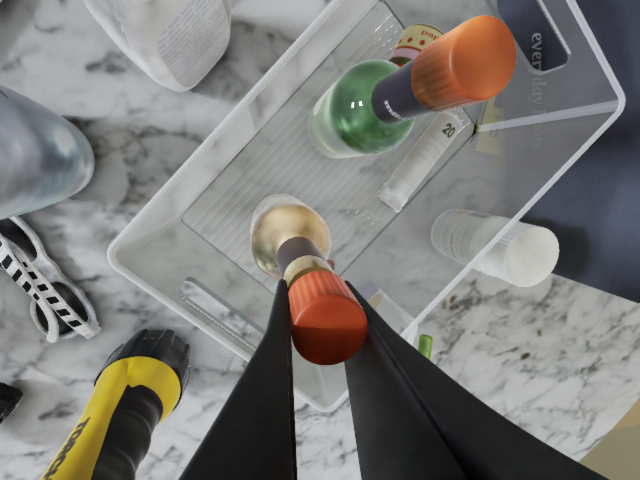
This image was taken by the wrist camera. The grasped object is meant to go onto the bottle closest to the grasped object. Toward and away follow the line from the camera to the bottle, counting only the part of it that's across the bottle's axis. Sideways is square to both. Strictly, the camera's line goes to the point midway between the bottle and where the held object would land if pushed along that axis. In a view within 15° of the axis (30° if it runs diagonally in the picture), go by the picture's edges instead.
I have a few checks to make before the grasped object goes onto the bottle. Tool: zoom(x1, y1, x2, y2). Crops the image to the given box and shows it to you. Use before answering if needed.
zoom(270, 250, 380, 360)
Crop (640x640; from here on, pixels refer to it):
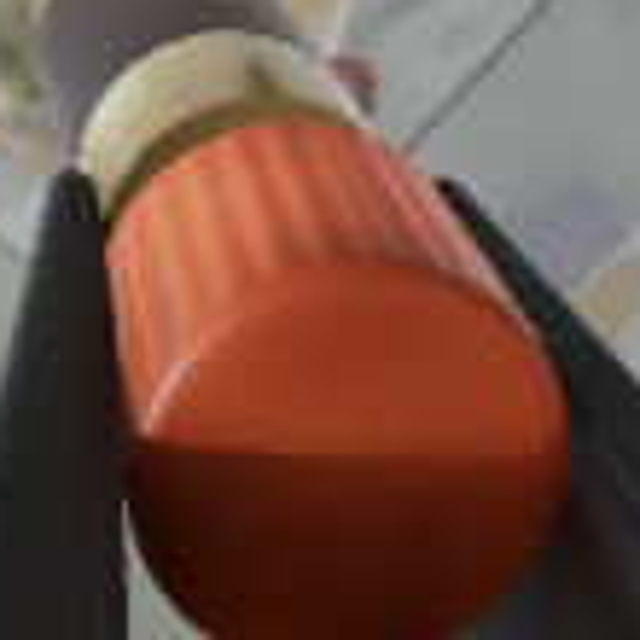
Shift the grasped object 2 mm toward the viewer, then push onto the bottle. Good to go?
Yes. It's already straight, so go ahead.
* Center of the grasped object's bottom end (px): (282, 300)
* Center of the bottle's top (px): (258, 248)
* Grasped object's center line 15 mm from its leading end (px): (330, 414)
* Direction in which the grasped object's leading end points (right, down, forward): [-0.18, -0.22, 0.96]
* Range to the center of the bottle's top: 11.7 cm
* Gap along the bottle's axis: 4 mm
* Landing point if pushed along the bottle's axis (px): (272, 276)
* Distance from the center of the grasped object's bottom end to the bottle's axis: 2 mm
